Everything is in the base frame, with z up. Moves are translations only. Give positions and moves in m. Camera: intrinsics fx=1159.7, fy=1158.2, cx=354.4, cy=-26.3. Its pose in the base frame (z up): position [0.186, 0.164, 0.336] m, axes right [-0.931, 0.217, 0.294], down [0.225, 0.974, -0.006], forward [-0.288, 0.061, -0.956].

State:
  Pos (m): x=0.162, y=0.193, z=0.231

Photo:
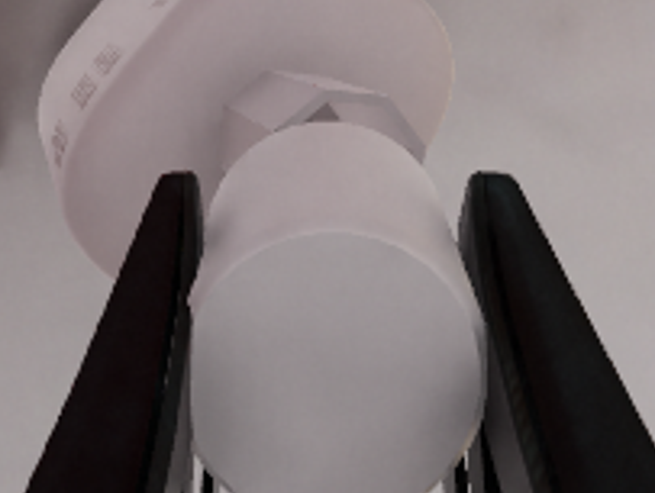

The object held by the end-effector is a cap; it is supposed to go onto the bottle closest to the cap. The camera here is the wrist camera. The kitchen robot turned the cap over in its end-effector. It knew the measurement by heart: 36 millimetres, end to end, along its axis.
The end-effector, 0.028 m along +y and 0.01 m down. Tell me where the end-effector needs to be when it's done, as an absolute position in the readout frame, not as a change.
x=0.162, y=0.221, z=0.221
